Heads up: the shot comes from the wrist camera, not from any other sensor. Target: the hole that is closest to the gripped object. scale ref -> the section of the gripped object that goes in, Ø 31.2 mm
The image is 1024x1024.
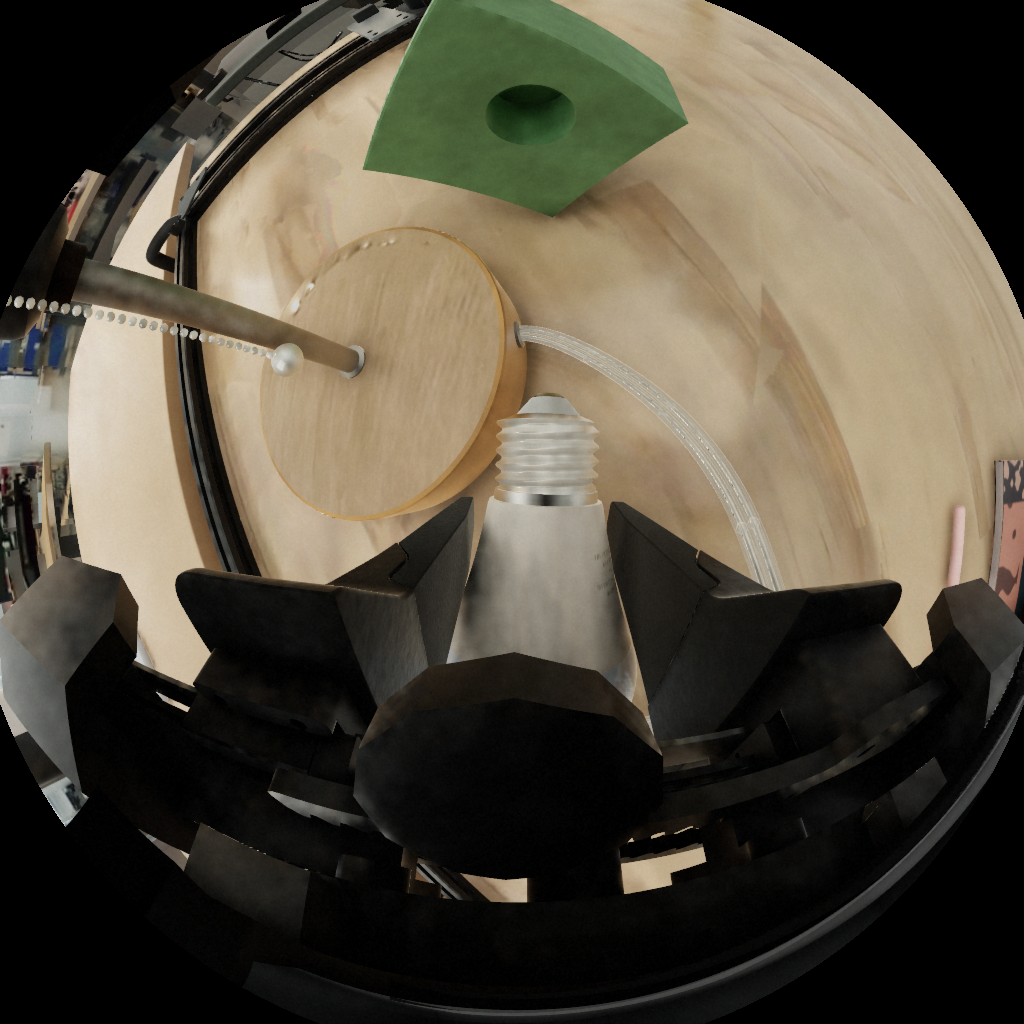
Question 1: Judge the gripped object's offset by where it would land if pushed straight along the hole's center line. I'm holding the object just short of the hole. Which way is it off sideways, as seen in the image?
Right.
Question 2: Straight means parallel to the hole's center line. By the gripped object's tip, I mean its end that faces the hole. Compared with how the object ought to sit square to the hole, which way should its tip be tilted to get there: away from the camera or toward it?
Away from the camera
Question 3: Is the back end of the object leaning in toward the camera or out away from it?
away
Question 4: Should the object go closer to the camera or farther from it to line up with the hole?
Closer
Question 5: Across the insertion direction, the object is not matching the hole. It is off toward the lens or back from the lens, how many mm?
Back from the lens, 2.5 mm.
